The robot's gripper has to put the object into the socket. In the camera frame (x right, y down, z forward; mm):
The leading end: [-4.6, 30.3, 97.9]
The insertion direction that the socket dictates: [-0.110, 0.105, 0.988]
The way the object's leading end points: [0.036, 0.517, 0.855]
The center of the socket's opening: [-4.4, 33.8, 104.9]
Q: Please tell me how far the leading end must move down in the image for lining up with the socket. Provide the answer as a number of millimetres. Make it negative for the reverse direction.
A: +2.8
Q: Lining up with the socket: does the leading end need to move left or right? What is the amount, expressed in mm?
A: right, 1.0 mm
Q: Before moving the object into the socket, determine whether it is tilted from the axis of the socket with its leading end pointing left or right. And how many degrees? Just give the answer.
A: right, 8°
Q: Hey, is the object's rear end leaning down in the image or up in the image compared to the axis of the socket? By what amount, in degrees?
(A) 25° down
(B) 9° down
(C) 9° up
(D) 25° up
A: D
